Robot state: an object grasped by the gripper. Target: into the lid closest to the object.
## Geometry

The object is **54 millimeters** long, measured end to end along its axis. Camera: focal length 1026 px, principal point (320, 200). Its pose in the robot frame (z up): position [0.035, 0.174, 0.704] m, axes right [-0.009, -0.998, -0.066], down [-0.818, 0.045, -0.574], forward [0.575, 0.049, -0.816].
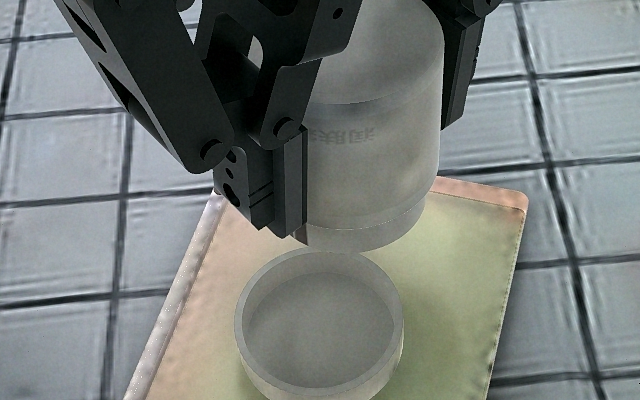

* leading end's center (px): (348, 193)
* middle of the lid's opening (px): (318, 317)
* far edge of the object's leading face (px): (341, 138)
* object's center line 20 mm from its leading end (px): (345, 139)
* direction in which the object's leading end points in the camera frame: [0.05, 0.67, 0.74]
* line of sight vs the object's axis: 42.5°
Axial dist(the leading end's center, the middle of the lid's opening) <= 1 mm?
no
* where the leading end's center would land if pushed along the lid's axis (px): (351, 244)
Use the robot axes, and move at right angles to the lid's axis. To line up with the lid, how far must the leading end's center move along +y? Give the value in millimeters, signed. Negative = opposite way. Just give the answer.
9.9
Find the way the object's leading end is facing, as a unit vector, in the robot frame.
[-0.12, 0.02, -0.99]
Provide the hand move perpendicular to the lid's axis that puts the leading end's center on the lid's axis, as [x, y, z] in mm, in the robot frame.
[-23.4, 9.9, 0.0]
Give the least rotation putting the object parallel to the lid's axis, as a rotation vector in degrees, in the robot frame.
[-1, -7, 0]
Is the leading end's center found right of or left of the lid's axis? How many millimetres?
11.6 mm right
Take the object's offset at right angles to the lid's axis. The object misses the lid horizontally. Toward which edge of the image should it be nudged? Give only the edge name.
left
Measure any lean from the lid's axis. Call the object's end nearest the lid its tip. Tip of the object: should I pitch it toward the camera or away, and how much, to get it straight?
Away, 7.0°
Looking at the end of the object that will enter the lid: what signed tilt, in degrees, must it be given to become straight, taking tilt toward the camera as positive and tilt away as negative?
-7.0°
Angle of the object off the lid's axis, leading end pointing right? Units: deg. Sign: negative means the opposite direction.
-1.4
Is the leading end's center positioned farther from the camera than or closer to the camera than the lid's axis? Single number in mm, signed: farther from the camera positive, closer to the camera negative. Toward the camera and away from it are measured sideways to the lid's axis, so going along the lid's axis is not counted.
22.6
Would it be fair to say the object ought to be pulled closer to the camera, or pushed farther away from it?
pulled
